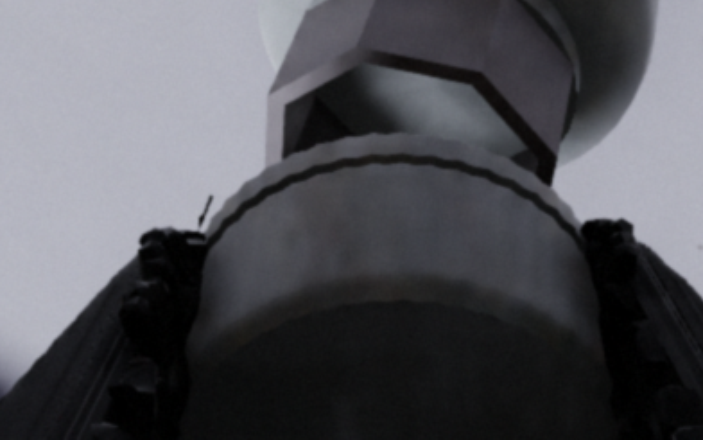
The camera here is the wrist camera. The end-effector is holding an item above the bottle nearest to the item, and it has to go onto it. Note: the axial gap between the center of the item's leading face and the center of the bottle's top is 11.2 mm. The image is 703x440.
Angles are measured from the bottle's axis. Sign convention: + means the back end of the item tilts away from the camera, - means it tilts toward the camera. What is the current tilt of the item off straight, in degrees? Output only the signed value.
-8.6

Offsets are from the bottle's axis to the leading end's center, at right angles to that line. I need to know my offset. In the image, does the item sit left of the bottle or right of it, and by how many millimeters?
Right of it, 2.0 mm

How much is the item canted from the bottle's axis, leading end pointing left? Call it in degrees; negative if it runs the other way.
11.1

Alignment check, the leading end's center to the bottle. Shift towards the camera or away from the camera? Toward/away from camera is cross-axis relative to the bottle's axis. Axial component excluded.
Towards

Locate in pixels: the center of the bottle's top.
(404, 170)

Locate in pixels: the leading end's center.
(394, 296)

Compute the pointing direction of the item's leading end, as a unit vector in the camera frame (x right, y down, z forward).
[0.00, -0.51, 0.86]

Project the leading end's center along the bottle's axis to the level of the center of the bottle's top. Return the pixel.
(425, 190)

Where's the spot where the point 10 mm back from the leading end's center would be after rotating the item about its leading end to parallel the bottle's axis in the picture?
(362, 408)

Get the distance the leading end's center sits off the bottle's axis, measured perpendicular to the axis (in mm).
2.5
